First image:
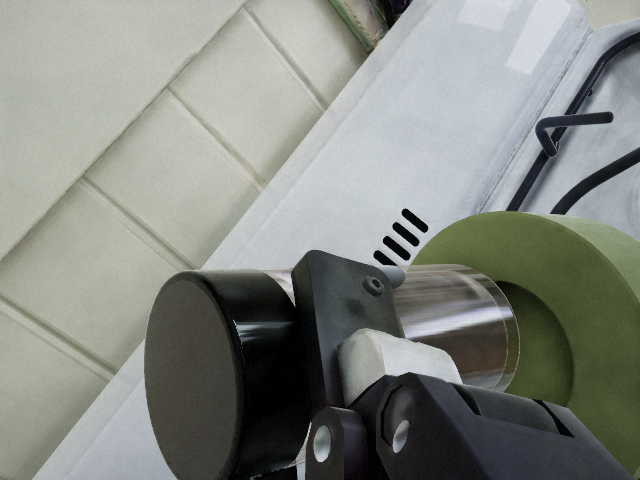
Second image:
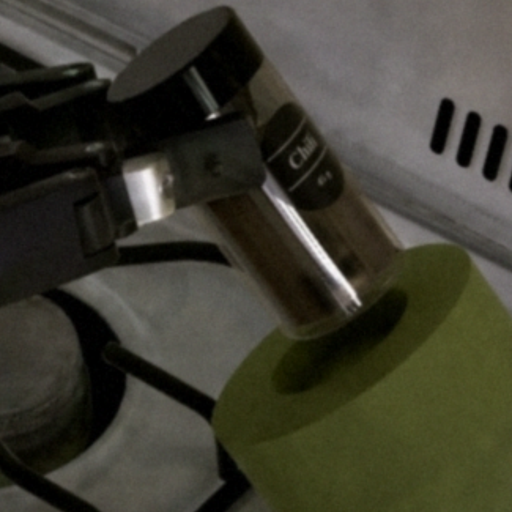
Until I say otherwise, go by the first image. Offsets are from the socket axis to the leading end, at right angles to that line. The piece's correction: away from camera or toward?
Toward the camera.
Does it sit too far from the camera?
Yes.
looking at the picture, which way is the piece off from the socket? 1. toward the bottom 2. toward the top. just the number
2
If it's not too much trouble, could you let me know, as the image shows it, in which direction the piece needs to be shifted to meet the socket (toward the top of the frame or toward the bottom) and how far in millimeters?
Toward the bottom of the frame, 9 mm
